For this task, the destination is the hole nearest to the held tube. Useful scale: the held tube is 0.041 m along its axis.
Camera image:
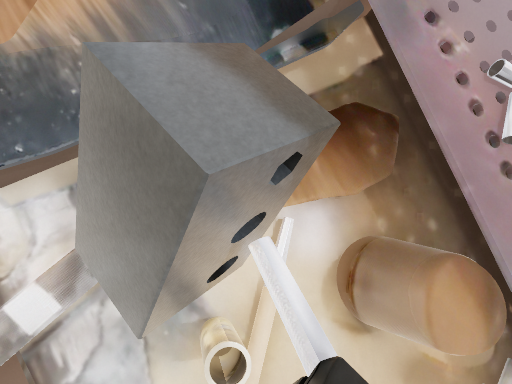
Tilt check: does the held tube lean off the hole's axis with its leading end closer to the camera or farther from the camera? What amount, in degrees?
8° farther

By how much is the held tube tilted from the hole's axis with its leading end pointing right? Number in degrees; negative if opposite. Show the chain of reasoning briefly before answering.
Leading end at (259, 241)
20 mm back along its center line: (298, 318)
If it were straight, that would be at (317, 304)
The difference has a component of 23.1 px left
At about 4.47 px/mm, that's 23.1 / 4.47 = 5.2 mm
Its tail end leans asin(5.2 / 20) = 15° that way, so its leading end points right
Answer: +15

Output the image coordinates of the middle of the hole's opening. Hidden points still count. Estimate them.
(249, 227)

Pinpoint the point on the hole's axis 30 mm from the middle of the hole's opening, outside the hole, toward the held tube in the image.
(335, 319)

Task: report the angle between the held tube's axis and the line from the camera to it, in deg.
72

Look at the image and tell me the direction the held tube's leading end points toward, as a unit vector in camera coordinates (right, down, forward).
[-0.43, -0.79, 0.44]

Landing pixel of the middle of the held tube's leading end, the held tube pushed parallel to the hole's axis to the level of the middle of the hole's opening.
(246, 227)
